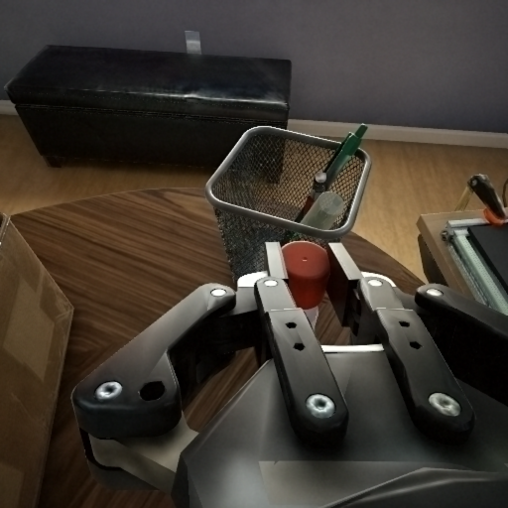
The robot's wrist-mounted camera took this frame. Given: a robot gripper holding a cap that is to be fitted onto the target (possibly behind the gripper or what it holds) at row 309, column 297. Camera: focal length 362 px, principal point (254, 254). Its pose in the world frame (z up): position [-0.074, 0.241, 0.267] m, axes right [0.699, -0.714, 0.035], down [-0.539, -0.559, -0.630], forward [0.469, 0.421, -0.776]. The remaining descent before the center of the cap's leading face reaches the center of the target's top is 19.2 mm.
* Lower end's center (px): (298, 288)
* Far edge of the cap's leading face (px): (303, 270)
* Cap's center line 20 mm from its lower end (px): (304, 261)
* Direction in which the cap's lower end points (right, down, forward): [-0.04, 0.70, 0.71]
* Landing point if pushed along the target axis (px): (293, 308)
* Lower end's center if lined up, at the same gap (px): (301, 289)
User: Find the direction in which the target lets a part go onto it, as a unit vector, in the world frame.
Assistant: [0.00, 0.00, -1.00]
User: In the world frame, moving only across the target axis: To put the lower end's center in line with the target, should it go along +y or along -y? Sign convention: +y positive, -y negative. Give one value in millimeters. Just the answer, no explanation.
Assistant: -2
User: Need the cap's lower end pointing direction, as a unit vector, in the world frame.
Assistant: [-0.07, -0.06, -1.00]
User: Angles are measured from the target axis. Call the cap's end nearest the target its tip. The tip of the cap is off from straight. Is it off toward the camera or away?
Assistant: toward
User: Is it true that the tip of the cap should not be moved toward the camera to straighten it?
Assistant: Yes
